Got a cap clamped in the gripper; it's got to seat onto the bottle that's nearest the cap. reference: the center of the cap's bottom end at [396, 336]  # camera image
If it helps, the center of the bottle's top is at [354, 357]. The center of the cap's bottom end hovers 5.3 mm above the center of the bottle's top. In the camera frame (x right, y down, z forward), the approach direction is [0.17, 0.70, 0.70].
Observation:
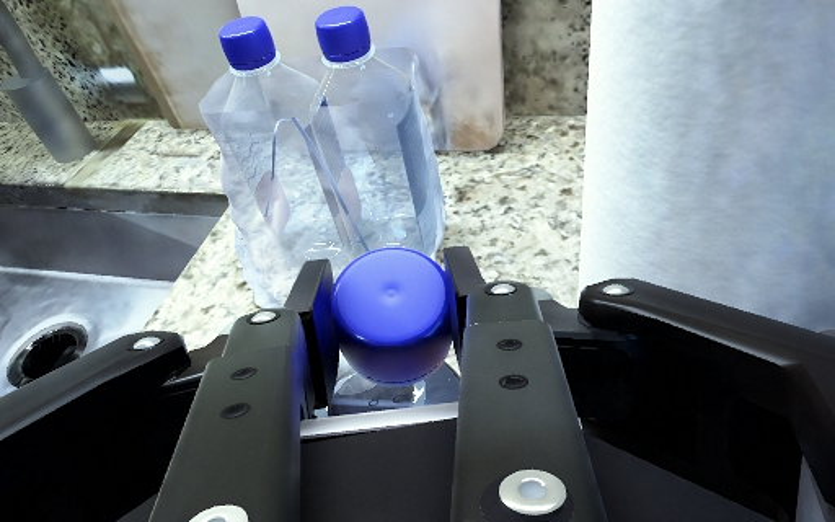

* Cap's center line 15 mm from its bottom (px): [393, 308]
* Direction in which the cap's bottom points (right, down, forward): [0.03, 0.57, 0.82]
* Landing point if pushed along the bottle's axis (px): [400, 348]
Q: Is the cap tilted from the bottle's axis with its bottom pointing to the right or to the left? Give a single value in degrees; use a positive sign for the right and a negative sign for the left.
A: -4
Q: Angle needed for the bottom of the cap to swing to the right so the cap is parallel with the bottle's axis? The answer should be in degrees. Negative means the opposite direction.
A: 4
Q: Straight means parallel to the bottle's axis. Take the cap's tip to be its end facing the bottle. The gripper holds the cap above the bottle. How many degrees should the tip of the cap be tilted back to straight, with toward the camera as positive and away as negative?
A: +12°
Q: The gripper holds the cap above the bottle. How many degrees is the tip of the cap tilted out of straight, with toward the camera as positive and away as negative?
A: -12°
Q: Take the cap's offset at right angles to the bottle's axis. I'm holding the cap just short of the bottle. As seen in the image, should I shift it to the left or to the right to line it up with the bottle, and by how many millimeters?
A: To the left, 12.5 mm
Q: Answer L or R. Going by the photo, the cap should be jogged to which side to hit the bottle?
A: L
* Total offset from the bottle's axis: 12.8 mm
